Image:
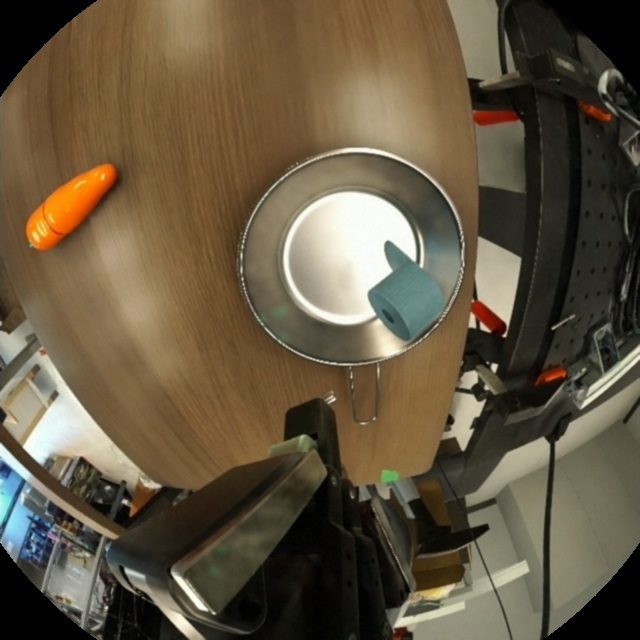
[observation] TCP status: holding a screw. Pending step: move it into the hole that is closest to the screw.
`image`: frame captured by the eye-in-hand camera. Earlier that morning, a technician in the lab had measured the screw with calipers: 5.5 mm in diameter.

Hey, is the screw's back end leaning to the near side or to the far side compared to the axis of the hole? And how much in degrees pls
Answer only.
8 degrees to the far side
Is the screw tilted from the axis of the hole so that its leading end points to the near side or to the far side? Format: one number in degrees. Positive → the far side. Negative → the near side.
-8
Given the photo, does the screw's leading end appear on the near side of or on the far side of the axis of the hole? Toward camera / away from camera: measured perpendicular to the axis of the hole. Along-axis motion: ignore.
far side
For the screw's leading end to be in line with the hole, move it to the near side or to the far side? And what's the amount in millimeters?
5 mm to the near side
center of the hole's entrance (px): (388, 316)
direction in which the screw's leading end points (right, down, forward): [0.83, -0.56, -0.06]
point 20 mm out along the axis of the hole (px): (357, 342)
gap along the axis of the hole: 44 mm
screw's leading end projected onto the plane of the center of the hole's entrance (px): (402, 338)
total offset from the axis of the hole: 14 mm
